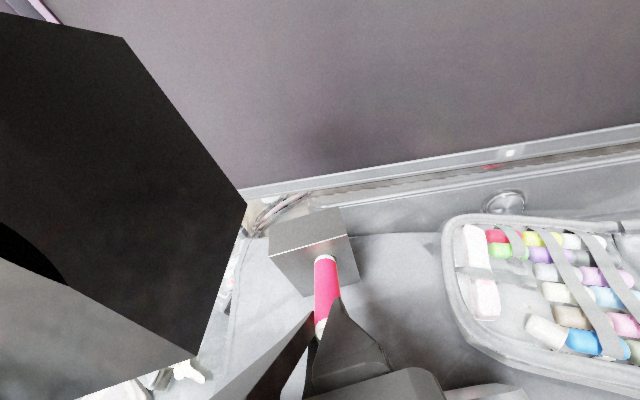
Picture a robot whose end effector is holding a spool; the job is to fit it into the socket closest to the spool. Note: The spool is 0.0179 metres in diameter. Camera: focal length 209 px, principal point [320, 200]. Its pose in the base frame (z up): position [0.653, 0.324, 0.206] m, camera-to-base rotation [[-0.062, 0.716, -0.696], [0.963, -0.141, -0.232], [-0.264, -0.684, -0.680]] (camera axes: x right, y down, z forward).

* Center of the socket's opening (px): [325, 261]
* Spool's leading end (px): [324, 262]
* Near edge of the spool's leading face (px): [323, 254]
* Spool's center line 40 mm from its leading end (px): [328, 306]
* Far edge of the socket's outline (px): [326, 268]
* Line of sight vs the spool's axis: 43°
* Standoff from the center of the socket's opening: 5.1 mm
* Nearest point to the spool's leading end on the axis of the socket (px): [326, 267]

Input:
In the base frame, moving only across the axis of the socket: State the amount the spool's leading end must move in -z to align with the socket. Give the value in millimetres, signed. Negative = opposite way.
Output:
8.3

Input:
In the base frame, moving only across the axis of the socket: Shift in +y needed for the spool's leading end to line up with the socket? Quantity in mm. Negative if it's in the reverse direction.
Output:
-1.0

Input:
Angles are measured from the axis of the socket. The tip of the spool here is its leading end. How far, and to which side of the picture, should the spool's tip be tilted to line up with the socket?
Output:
4° to the left

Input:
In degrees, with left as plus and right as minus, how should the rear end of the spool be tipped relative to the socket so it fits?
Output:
-4°

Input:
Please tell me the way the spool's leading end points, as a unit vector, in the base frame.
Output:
[-0.94, -0.18, -0.29]

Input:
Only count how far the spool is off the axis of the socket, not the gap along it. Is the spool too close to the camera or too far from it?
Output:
Too close

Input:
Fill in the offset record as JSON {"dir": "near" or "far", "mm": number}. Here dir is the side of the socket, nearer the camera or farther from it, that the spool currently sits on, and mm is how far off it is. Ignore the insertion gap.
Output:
{"dir": "near", "mm": 8.4}

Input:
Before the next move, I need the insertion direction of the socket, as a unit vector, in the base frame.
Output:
[-0.98, -0.22, 0.00]

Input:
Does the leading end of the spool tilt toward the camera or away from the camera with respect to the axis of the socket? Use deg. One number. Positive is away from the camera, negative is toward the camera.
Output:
17

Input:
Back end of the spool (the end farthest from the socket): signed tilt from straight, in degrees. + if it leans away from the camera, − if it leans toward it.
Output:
-17°

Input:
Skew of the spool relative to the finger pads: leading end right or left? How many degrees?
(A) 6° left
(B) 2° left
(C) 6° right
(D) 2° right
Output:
D

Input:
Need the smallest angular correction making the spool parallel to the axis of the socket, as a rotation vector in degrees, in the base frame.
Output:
[-4, 17, 2]

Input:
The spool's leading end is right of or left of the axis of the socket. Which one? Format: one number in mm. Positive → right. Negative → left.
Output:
-0.3
